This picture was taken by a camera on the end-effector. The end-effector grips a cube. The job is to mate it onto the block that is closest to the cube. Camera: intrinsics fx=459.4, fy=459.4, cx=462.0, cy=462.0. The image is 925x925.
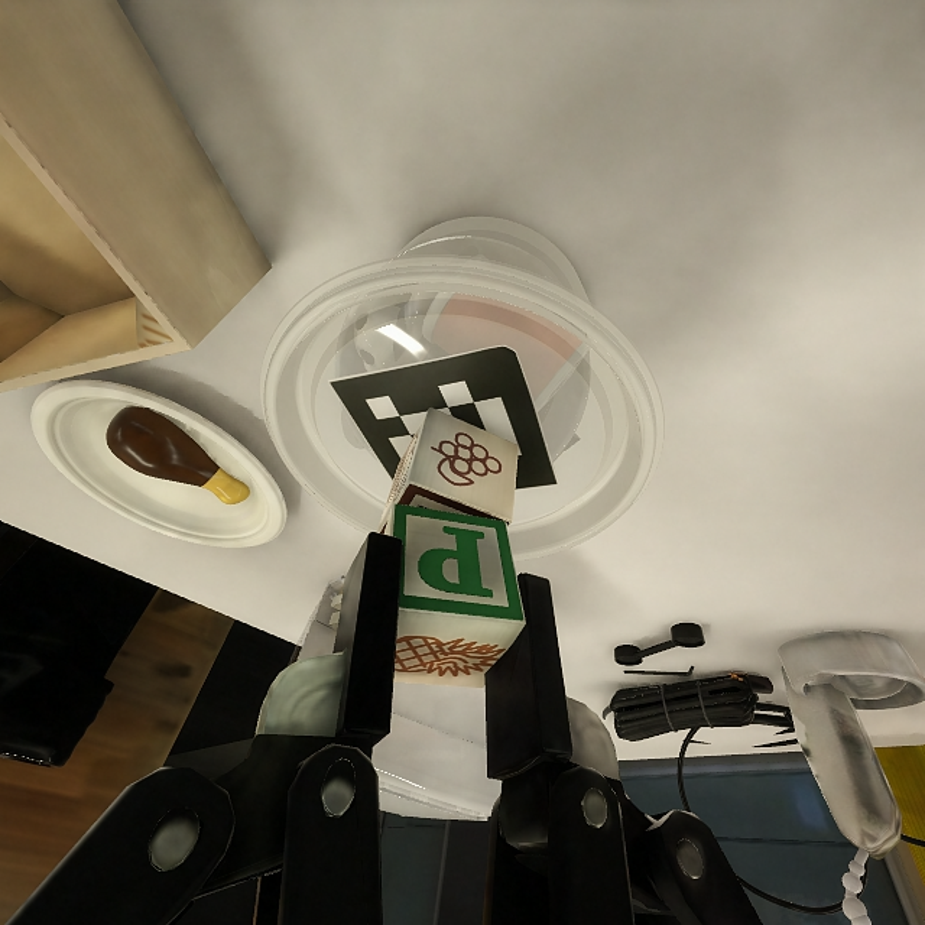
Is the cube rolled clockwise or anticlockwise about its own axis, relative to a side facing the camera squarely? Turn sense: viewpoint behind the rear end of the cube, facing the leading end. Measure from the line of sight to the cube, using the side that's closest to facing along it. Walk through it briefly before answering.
Across its leading end, its midline runs from (381, 540) to (488, 556)
Square to the camera, that would run from (380, 551) to (491, 546)
So it's rolled about 16° clockwise
Answer: clockwise
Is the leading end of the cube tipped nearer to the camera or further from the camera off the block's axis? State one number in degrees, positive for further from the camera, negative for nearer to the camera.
10
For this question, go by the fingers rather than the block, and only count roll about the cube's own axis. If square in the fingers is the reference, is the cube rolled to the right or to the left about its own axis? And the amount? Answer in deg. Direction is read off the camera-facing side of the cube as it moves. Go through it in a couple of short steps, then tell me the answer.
Across its leading end, its midline runs from (381, 540) to (488, 556)
Square in the fingers, that would run from (383, 535) to (485, 561)
So it's rolled about 9° to the left
Answer: left, 9 degrees
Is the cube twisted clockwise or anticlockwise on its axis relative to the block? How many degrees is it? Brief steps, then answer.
Across its leading end, its midline runs from (381, 540) to (488, 556)
Matched to the block, that would run from (383, 535) to (485, 560)
So it's rolled about 8° anticlockwise
Answer: anticlockwise, 8 degrees
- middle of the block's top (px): (440, 530)
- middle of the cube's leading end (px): (436, 548)
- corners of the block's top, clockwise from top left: (407, 481), (514, 523), (466, 570), (374, 537)
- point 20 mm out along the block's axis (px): (426, 597)
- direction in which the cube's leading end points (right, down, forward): [-0.07, -0.63, 0.77]
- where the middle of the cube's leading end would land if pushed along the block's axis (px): (440, 531)
